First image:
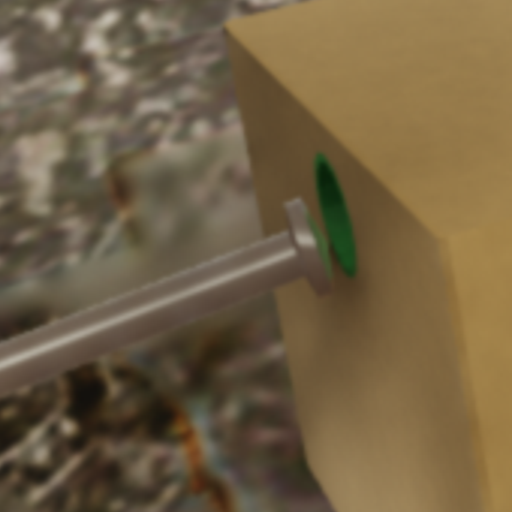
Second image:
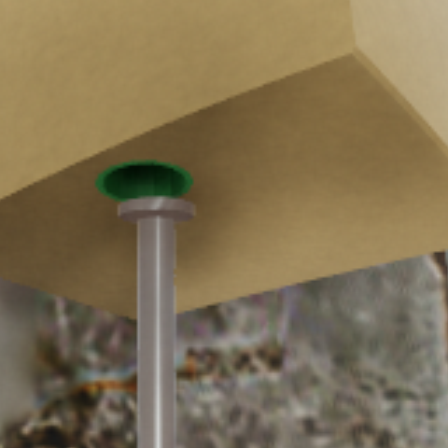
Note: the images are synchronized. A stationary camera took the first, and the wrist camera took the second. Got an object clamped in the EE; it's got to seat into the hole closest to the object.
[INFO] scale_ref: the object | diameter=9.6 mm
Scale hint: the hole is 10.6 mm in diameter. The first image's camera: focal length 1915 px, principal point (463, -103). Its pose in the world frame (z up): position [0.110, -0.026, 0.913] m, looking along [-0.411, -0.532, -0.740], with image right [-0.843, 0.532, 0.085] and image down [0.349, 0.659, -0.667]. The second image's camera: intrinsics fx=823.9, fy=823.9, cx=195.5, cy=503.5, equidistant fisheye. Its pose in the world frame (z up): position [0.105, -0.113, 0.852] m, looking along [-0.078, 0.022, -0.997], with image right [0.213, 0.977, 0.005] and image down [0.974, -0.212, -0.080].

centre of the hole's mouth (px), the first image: (335, 215)
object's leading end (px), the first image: (327, 242)
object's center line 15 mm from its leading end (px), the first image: (176, 301)
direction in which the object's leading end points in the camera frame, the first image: [0.93, -0.35, 0.12]
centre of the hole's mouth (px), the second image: (144, 183)
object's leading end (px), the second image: (156, 197)
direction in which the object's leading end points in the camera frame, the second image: [0.00, -0.99, -0.14]
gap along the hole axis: 1.2 mm
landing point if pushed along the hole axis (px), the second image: (156, 189)
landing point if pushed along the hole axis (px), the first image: (339, 238)
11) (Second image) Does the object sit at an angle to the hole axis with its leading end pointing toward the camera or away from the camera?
toward
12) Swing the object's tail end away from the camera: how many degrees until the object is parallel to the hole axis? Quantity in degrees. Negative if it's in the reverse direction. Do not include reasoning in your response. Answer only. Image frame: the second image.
-13
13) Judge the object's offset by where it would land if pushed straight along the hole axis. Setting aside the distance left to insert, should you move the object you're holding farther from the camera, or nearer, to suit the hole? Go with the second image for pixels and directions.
Nearer
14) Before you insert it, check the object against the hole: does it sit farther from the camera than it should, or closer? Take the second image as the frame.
Farther
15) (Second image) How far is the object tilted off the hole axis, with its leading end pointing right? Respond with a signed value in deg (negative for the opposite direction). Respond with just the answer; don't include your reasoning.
1
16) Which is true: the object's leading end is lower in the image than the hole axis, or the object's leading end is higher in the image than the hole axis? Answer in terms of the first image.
lower
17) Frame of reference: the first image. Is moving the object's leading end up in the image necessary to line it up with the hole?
yes
